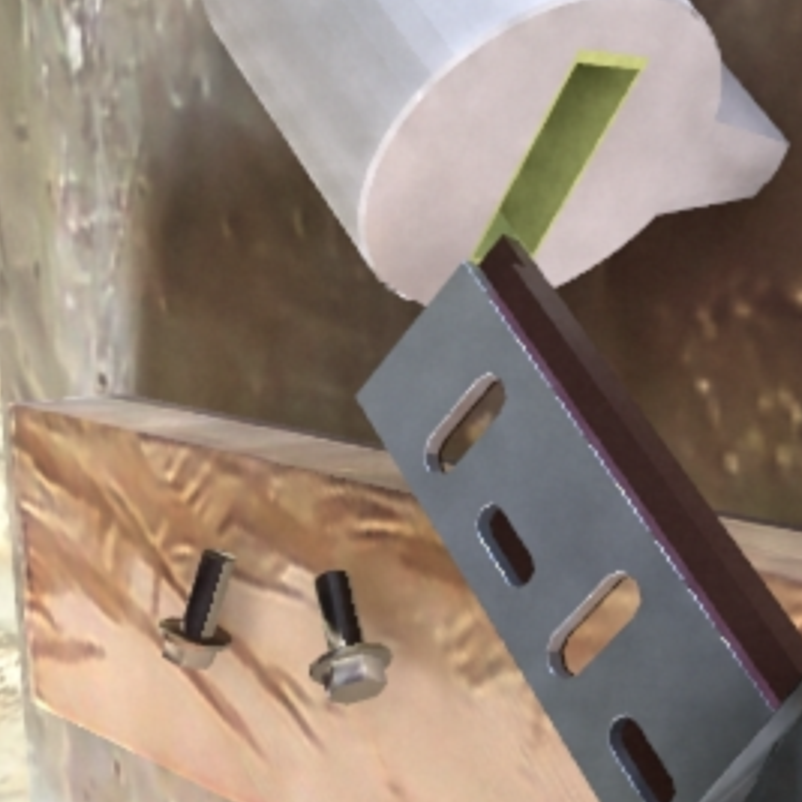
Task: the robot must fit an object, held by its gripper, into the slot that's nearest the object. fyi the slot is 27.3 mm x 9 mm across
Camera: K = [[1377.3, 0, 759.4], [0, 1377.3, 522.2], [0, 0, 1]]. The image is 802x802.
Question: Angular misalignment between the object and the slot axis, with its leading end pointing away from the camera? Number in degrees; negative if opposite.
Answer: 6
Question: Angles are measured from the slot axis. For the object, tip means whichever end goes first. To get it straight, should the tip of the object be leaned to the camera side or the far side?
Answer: Lean it 6° to the camera side.
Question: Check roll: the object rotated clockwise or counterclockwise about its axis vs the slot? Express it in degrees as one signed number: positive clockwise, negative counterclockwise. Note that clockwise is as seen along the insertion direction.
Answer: 16
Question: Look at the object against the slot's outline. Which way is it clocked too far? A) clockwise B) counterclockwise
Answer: A
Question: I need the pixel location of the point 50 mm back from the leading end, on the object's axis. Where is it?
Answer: [695, 715]
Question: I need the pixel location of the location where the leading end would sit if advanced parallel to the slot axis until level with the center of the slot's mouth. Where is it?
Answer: [372, 224]
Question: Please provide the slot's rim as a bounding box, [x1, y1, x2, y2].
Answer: [471, 62, 639, 257]
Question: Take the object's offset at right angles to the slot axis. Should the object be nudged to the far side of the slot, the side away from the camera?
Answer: Yes
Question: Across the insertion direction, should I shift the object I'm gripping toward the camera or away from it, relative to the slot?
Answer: I should shift it away from the camera.
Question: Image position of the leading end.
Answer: [435, 319]
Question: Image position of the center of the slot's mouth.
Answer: [552, 166]
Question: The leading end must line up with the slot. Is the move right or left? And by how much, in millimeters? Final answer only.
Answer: Right, 19.3 mm
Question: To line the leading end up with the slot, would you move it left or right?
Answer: Right
